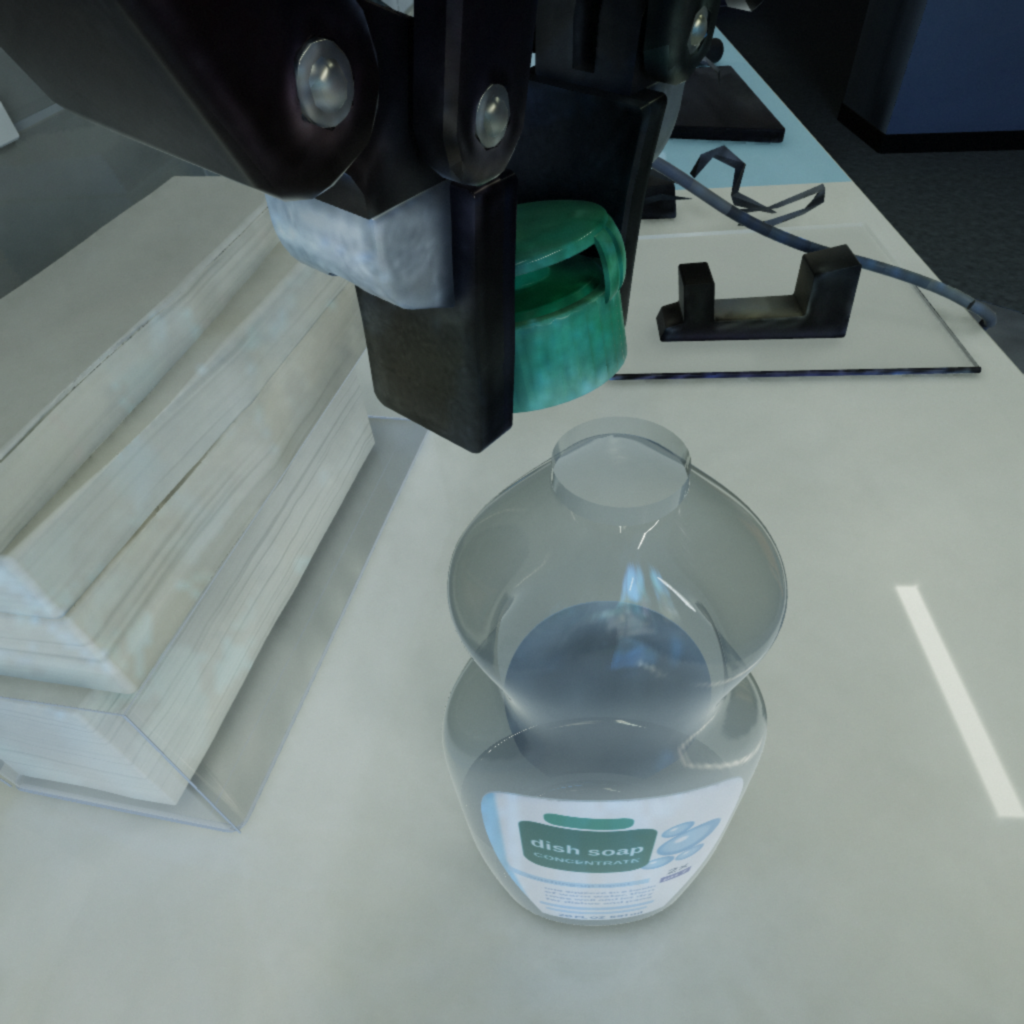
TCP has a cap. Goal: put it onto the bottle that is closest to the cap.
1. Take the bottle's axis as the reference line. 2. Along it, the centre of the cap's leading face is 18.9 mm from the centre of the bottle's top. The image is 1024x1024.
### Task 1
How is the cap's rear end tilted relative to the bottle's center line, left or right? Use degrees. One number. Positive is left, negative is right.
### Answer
8.9
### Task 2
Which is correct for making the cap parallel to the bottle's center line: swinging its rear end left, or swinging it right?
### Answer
Right
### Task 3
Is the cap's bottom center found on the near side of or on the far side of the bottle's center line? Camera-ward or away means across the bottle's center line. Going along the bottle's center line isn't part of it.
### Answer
Far side
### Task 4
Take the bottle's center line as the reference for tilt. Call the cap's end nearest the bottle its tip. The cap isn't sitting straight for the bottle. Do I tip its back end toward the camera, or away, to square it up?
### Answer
Toward
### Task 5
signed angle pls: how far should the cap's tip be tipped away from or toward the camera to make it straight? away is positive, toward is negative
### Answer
+6.3°
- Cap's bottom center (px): (534, 365)
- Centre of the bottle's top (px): (619, 477)
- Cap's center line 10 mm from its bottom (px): (521, 305)
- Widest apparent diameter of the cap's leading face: 187 px
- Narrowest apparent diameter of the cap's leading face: 81 px
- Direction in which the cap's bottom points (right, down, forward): [0.21, 0.77, 0.61]
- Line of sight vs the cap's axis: 64.7°
